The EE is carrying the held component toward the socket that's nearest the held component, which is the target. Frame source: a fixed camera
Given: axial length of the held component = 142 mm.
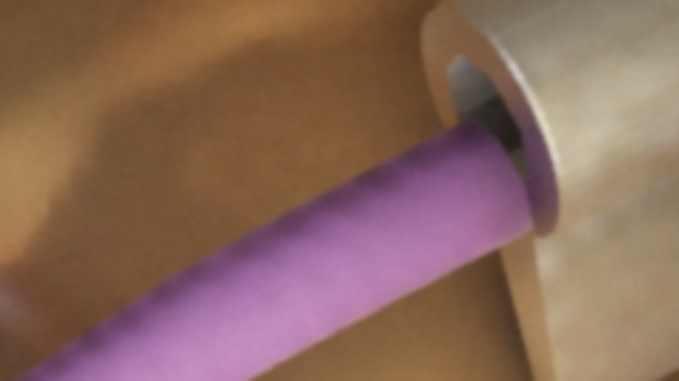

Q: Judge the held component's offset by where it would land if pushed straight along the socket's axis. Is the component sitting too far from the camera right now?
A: Yes
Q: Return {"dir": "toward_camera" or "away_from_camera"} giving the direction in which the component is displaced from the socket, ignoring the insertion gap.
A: {"dir": "away_from_camera"}
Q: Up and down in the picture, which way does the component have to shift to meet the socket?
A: Up
